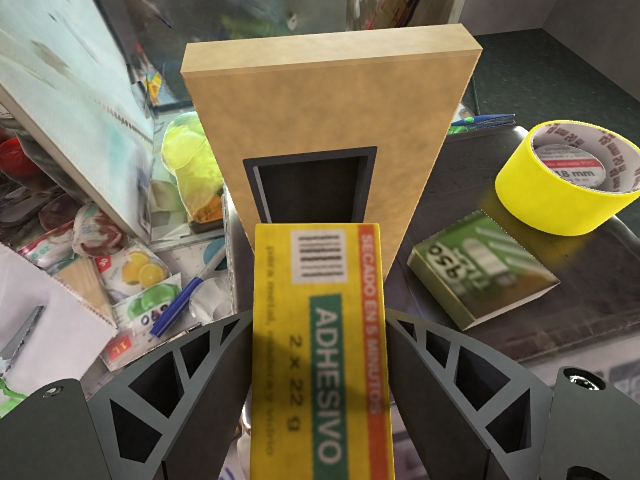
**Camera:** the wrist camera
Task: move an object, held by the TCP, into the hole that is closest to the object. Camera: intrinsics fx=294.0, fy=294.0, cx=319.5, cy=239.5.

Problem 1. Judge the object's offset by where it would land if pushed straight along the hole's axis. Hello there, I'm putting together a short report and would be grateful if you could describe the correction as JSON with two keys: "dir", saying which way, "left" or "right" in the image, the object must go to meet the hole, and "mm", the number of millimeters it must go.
{"dir": "right", "mm": 1}
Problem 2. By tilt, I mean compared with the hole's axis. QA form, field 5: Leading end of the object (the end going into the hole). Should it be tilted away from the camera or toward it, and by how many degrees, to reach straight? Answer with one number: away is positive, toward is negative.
20.6°
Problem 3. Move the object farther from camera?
No
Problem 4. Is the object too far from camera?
Yes
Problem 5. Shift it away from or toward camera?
Toward
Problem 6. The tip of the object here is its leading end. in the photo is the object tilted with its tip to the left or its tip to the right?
right
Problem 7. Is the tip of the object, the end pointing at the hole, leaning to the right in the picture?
Yes
